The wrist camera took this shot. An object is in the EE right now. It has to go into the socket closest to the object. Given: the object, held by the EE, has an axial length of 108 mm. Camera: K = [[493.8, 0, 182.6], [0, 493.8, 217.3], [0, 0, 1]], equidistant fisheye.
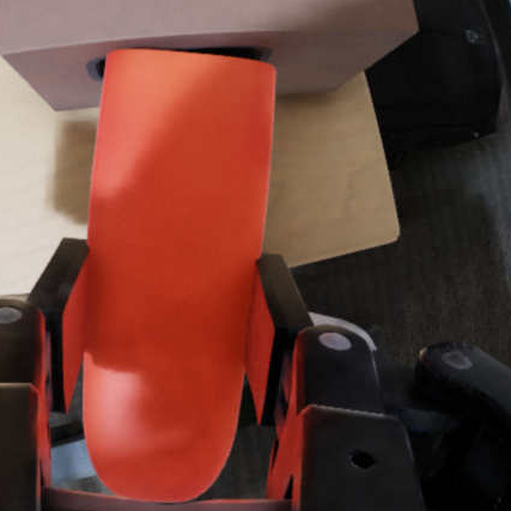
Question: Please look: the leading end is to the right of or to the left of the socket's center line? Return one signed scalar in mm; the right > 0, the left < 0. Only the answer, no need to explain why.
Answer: 2.9
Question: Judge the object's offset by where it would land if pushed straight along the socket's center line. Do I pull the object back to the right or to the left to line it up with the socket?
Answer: left
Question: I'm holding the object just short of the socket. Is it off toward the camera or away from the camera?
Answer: It's off toward the camera.
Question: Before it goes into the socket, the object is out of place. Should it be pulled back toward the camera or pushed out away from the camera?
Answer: Pushed out
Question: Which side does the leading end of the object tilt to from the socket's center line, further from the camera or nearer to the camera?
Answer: Further
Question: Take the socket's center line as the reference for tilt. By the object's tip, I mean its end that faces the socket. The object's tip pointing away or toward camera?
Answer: away
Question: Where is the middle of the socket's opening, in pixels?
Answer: (178, 64)
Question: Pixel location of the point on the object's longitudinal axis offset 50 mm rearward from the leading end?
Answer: (172, 273)
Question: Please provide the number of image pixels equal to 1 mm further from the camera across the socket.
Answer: 1.1
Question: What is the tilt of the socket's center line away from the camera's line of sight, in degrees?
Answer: 72°
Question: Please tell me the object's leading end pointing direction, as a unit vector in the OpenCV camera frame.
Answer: [0.09, -1.00, 0.05]
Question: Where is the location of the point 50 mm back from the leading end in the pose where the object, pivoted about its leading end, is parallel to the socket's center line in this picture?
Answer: (209, 272)
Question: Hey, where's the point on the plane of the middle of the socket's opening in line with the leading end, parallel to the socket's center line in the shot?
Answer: (189, 53)
